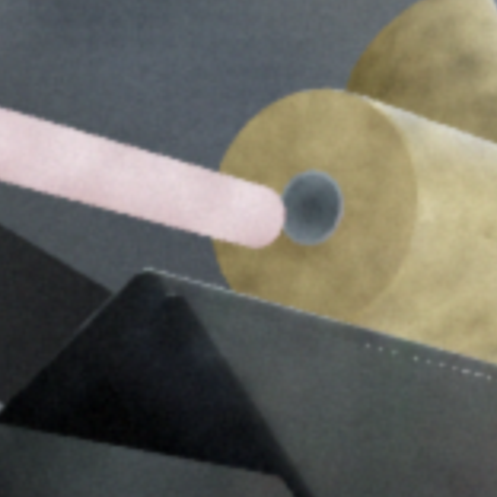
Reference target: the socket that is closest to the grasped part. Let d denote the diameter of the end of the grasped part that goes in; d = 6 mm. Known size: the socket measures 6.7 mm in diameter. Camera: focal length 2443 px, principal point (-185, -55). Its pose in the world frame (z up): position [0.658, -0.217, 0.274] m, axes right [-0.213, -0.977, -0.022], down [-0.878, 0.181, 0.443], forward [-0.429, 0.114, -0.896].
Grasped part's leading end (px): (258, 217)
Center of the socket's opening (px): (310, 207)
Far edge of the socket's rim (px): (282, 199)
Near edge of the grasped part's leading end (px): (283, 224)
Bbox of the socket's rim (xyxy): [282, 174, 339, 241]
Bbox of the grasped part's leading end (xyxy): [232, 186, 284, 247]
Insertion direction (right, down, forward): [0.68, 0.23, 0.69]
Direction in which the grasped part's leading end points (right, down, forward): [0.68, 0.24, 0.69]
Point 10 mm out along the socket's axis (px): (254, 191)

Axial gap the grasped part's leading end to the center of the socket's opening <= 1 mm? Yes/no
No
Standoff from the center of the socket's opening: 10.6 mm
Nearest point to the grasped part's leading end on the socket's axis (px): (250, 190)
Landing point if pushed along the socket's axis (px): (317, 233)

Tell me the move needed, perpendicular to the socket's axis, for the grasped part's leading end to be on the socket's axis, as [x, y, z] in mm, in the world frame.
[1.7, 0.2, -2.2]

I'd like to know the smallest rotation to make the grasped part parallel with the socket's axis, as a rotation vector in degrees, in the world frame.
[0, 0, 0]

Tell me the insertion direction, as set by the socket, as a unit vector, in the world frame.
[-0.65, -0.55, -0.53]

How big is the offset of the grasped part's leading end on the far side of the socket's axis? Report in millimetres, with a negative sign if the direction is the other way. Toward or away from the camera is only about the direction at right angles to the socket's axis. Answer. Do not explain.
-1.6

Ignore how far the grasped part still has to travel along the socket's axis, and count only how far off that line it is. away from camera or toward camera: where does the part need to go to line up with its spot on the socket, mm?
away from camera, 1.6 mm
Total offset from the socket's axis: 2.8 mm
